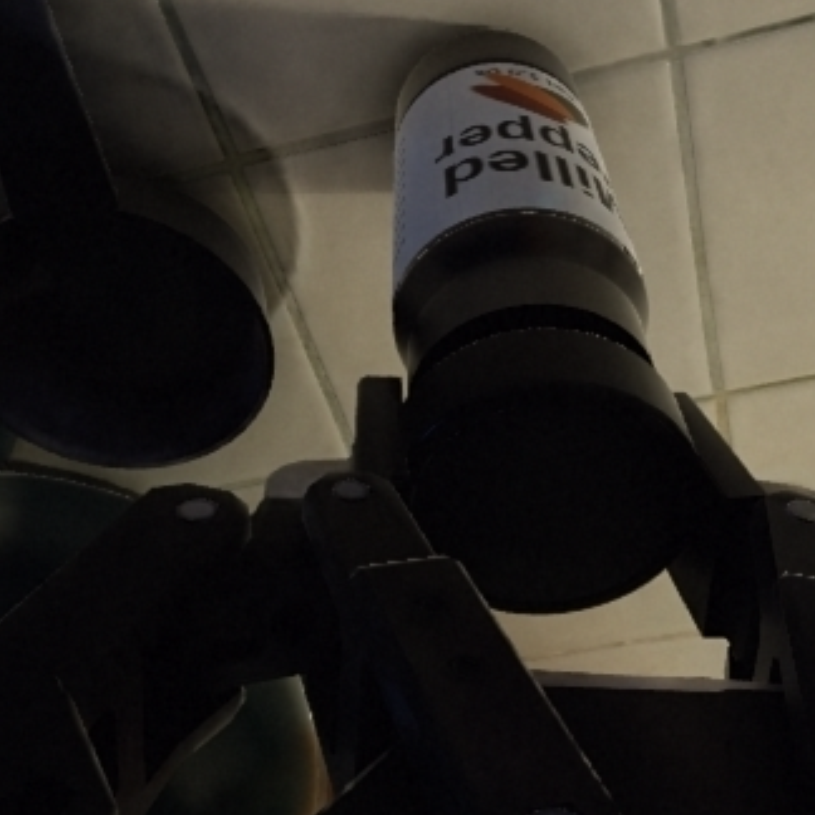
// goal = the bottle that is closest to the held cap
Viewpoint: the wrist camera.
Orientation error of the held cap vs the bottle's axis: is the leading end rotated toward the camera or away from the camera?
Away

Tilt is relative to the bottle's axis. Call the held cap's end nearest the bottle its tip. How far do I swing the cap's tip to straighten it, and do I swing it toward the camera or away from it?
4°, toward the camera

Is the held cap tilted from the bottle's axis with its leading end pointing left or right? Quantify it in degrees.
Left, 1°

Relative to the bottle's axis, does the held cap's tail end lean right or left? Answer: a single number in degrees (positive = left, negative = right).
-1

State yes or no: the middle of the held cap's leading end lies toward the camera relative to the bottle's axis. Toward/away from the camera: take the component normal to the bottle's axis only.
No

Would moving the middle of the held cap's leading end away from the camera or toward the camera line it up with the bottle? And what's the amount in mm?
Toward, 2.5 mm

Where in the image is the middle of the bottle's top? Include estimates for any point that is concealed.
[532, 403]

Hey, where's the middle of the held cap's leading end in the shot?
[535, 446]

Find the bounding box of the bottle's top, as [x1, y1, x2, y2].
[407, 303, 659, 491]

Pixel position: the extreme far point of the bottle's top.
[545, 490]

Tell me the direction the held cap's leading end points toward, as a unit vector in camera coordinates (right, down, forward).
[0.03, -0.49, 0.87]

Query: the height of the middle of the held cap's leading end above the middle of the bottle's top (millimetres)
6.9 mm

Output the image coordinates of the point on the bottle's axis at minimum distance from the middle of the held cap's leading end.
[537, 434]

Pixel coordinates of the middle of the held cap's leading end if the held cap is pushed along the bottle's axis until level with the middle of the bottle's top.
[530, 415]
